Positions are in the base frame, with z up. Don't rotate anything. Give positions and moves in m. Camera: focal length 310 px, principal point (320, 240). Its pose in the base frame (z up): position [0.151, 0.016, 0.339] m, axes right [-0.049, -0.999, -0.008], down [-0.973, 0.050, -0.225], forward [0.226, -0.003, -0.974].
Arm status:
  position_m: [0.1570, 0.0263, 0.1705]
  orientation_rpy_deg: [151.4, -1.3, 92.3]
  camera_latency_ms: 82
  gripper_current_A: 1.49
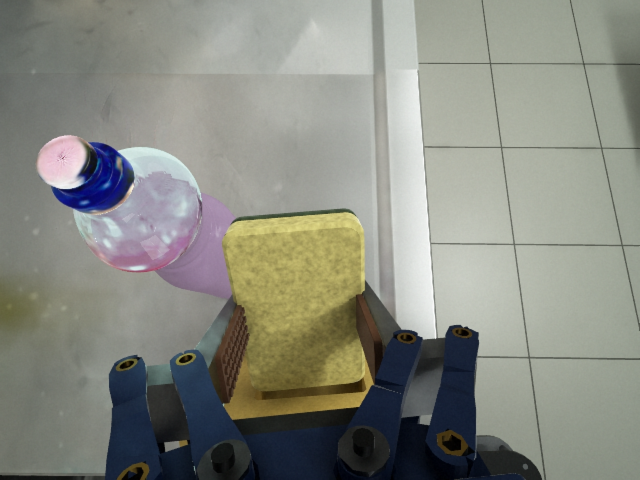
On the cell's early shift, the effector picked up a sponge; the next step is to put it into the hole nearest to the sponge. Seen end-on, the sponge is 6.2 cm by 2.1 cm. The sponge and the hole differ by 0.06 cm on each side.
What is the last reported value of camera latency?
82 ms
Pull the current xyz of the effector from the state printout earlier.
[0.1570, 0.0263, 0.1705]
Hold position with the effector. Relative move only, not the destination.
[0.0000, 0.0000, 0.0000]
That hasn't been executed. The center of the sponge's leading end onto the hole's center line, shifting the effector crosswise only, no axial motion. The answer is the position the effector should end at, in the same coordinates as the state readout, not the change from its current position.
[0.1579, 0.0260, 0.1685]
